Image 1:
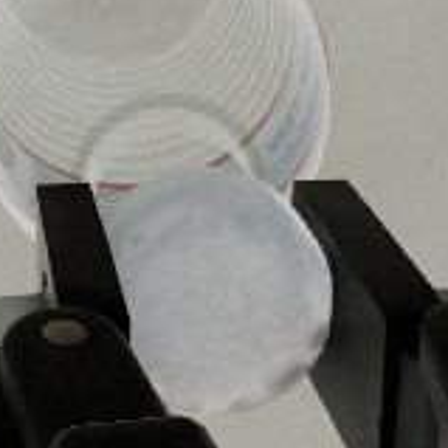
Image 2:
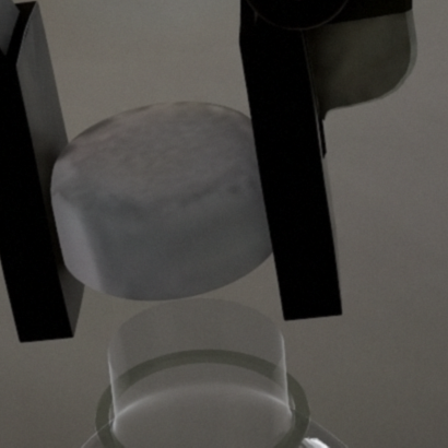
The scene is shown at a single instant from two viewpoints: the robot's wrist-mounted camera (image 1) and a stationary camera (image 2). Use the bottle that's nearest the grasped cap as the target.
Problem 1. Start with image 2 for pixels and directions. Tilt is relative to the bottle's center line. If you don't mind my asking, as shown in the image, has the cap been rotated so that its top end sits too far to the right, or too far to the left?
Its top end sits 5° too far to the left.

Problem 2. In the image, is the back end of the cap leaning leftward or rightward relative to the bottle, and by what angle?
Leftward, 5°

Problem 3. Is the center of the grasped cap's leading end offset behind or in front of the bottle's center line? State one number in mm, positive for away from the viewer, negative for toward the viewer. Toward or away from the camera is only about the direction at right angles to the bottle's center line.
+1.7

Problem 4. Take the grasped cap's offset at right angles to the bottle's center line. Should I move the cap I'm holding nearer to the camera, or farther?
I should move it nearer.

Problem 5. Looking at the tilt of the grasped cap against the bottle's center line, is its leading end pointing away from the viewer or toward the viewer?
away

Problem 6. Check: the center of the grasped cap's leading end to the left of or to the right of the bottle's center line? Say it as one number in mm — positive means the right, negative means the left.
-1.4
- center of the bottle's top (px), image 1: (174, 214)
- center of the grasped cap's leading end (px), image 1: (198, 275)
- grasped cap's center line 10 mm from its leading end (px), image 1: (215, 307)
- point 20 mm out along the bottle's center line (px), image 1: (189, 278)
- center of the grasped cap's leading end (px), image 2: (173, 233)
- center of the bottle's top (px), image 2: (195, 347)
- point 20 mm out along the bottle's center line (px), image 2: (182, 211)
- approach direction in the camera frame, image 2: [0.13, 0.90, 0.41]
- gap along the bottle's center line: 16.0 mm
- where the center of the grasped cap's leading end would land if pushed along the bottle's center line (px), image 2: (183, 340)
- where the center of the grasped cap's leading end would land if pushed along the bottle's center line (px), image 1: (185, 225)

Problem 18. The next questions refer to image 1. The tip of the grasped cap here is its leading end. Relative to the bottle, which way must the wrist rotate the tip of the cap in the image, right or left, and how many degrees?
Right, 6 degrees

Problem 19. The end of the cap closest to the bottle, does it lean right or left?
It leans left.
